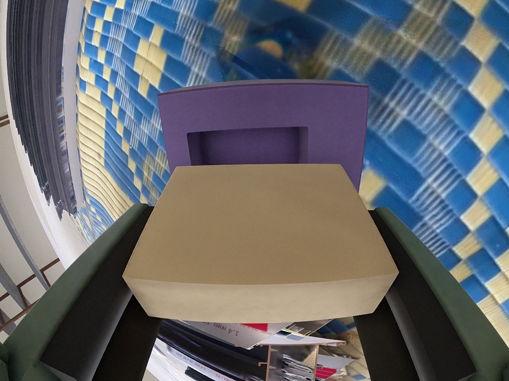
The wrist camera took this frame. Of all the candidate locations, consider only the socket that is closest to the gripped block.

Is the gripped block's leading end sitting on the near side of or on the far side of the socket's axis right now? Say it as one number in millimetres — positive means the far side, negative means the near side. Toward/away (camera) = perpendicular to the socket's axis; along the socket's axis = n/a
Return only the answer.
0.1

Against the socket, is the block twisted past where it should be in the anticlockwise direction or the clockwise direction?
clockwise

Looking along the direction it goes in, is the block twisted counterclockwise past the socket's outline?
No.

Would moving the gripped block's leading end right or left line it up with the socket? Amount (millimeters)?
3.7 mm left

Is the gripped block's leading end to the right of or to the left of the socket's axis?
Right

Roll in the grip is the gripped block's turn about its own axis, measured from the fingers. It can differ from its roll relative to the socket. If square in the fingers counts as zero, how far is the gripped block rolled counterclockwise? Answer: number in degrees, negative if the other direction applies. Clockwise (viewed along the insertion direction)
1

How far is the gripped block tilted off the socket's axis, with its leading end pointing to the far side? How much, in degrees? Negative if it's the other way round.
-6

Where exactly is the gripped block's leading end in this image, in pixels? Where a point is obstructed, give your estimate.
(259, 228)

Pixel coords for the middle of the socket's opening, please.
(250, 184)

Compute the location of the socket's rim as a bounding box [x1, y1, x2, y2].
[186, 126, 308, 231]

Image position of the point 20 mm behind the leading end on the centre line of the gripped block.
(260, 277)

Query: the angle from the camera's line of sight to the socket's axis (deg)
26

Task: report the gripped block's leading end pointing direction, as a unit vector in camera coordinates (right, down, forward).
[0.00, -0.56, 0.83]

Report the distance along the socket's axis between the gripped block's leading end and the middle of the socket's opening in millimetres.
33.1 mm

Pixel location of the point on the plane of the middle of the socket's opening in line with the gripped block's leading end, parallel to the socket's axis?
(258, 184)

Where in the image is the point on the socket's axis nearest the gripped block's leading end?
(248, 228)

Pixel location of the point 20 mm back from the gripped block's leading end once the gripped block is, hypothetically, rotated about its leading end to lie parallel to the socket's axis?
(260, 272)
